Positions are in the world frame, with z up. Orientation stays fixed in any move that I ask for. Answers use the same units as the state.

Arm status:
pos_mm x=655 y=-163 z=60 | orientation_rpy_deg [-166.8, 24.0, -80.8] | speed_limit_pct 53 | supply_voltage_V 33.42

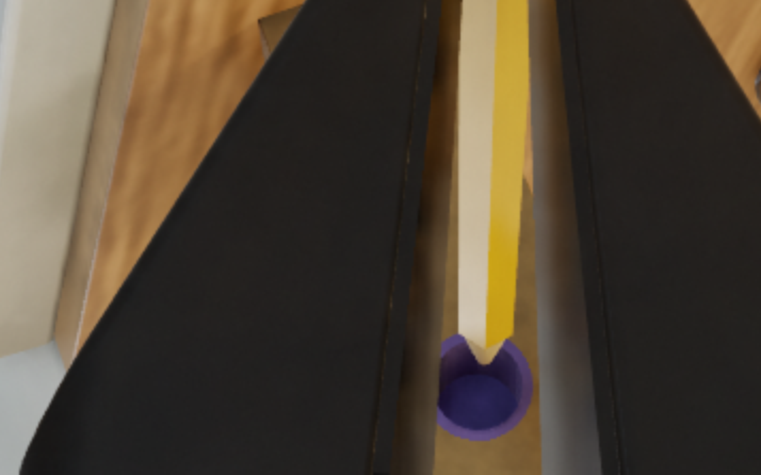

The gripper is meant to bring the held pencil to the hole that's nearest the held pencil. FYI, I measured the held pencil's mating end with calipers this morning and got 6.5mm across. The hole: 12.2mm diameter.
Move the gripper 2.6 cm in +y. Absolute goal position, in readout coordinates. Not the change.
x=655 y=-137 z=60
